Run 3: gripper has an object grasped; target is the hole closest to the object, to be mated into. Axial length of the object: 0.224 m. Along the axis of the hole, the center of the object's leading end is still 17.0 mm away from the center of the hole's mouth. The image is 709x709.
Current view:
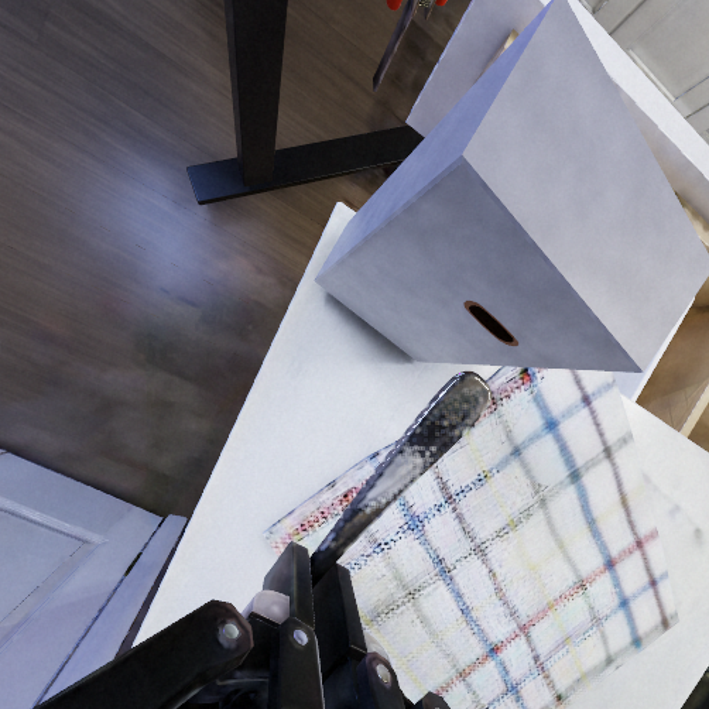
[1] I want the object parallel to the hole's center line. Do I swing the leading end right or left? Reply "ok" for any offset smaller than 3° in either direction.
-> left
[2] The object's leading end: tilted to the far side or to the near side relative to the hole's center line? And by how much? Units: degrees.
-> near side, 4°
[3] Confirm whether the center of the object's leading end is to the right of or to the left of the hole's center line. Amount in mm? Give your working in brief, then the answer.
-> Leading end at (483, 378), hole at (491, 324)
Gap along the axis ≈ 17.0 mm
Pushed straight in, it lands at (511, 334)
Its miss has a component of 22.6 px right
Scale that way ≈ 3.12 px/mm
Offset = 22.6 / 3.12 = 7.2 mm
=> right, 7.2 mm
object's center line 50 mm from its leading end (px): (385, 488)
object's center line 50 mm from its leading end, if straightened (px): (403, 504)
